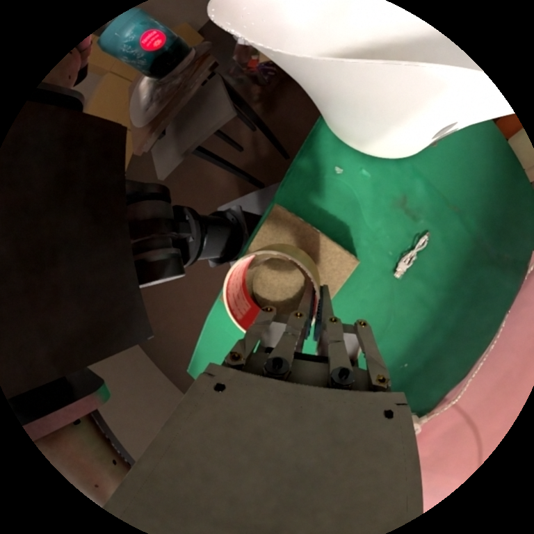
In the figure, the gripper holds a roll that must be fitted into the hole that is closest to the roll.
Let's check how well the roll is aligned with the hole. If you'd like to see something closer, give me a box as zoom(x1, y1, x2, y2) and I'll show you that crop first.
zoom(260, 210, 420, 370)
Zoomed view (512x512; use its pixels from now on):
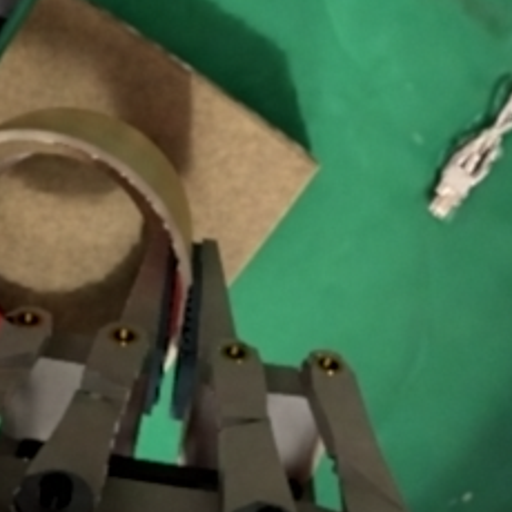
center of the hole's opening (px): (43, 266)
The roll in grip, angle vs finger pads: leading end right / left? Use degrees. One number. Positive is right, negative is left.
0
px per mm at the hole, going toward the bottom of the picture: 2.6
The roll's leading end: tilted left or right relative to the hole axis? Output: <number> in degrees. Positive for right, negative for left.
-8
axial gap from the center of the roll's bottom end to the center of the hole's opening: 24.3 mm
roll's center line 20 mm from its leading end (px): (52, 253)
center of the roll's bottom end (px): (65, 233)
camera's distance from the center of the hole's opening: 23.8 cm
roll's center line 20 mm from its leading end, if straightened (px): (43, 246)
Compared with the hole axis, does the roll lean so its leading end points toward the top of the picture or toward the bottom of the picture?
up
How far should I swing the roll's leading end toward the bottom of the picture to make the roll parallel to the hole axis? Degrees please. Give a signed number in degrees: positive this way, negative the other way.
6
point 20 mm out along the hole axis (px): (22, 279)
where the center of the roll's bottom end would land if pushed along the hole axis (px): (87, 220)
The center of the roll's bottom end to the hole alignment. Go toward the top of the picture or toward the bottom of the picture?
down
